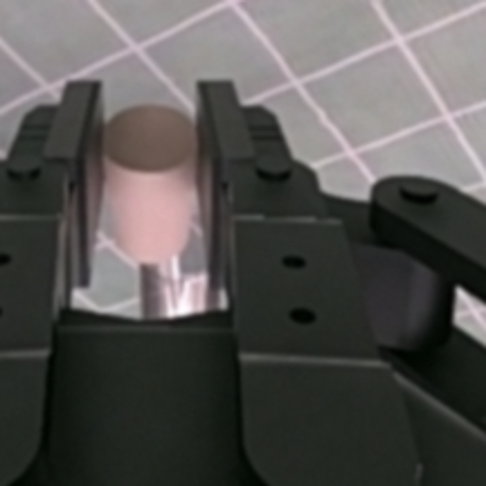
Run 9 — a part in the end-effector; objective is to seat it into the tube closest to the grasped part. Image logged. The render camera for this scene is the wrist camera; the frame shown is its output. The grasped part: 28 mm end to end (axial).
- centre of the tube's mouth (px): (182, 236)
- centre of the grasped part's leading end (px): (151, 234)
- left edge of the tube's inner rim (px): (141, 235)
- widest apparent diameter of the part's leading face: 75 px
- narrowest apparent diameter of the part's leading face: 59 px
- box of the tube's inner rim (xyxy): [141, 202, 224, 273]
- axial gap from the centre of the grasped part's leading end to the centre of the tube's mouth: 2 mm
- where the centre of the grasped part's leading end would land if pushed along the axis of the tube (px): (151, 239)
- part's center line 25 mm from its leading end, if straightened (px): (150, 159)

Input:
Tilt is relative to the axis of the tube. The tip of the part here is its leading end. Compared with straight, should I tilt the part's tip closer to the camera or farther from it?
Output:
Farther from the camera.

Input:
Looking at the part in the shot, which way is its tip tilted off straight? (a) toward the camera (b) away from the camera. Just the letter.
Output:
a

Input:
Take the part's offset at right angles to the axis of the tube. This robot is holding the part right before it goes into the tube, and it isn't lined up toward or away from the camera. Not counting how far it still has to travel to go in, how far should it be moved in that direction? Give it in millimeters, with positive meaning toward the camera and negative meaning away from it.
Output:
-1 mm
